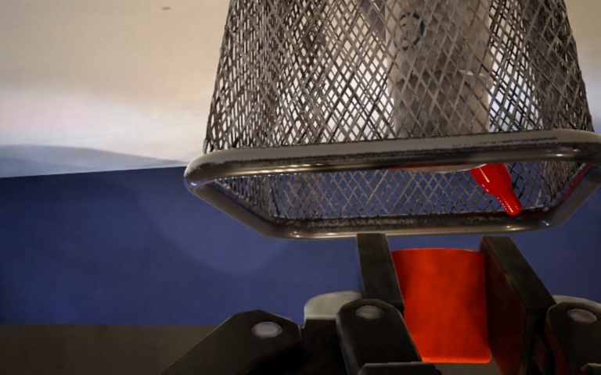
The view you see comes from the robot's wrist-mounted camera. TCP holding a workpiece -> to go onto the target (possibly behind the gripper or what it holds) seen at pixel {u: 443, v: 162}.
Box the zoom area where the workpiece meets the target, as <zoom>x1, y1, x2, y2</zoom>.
<zoom>260, 35, 600, 375</zoom>
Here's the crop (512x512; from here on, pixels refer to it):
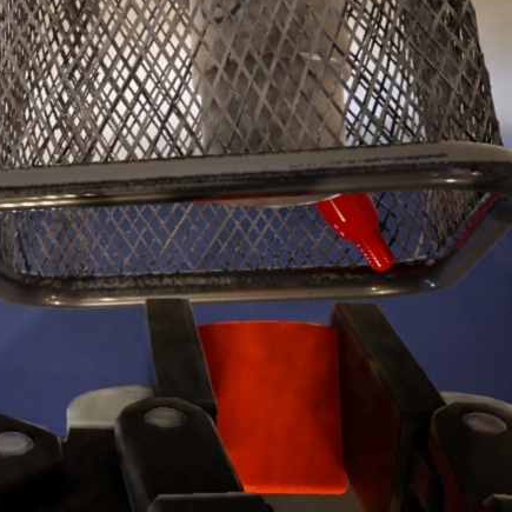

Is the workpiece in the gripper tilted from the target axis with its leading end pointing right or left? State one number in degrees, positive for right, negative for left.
1

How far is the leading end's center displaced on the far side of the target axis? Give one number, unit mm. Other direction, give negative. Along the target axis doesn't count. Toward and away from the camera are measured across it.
1

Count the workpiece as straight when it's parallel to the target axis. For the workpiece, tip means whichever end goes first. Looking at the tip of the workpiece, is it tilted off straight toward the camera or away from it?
Away

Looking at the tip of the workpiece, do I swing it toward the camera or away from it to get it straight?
Toward

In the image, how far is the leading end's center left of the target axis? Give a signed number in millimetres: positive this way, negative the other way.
4

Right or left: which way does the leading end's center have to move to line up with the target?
Right
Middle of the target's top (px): (275, 191)
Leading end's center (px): (255, 333)
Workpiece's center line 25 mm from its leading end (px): (260, 491)
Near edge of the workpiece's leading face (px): (253, 320)
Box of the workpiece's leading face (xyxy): [171, 320, 340, 344]
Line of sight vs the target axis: 76°
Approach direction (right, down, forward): [-0.01, -0.98, 0.21]
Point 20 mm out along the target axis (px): (281, 311)
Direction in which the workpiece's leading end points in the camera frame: [0.01, -0.97, 0.24]
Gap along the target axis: 23 mm
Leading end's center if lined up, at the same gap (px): (283, 332)
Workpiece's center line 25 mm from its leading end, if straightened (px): (262, 491)
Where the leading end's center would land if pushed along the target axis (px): (248, 194)
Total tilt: 2°
